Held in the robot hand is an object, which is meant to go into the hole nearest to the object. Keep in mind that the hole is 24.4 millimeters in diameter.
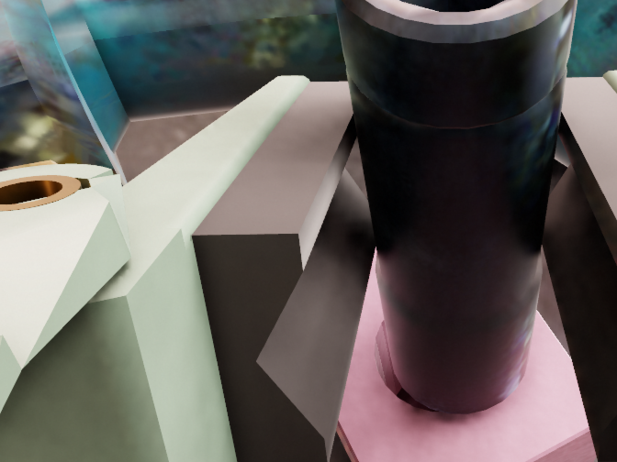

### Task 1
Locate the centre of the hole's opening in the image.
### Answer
(444, 346)

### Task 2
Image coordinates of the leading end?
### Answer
(459, 354)

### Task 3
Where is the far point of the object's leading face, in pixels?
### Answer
(456, 297)

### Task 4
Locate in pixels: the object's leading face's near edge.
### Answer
(463, 418)

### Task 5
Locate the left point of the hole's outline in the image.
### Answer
(373, 350)

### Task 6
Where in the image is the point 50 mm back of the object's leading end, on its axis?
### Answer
(457, 150)

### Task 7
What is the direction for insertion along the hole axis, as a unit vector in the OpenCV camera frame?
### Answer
[0.02, 0.51, 0.86]

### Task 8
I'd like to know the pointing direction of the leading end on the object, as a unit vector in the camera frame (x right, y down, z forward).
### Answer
[0.01, 0.54, 0.84]

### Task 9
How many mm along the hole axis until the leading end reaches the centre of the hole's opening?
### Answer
1.2 mm

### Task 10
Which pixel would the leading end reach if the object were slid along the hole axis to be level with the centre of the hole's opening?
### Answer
(460, 357)

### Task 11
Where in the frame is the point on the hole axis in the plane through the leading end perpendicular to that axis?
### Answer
(443, 343)

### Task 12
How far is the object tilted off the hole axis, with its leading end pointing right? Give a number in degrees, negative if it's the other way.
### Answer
-0.5

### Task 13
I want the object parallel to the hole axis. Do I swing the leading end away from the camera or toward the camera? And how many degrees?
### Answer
Away, 1.4 degrees

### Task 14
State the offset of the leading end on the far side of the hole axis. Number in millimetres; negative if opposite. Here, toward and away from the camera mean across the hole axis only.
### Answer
-2.3

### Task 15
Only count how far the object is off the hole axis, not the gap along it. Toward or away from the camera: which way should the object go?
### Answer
Away from the camera

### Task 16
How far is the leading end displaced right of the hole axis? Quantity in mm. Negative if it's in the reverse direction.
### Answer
2.7

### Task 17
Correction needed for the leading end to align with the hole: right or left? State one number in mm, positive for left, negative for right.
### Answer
2.7

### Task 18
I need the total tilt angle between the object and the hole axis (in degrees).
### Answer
1.5 degrees
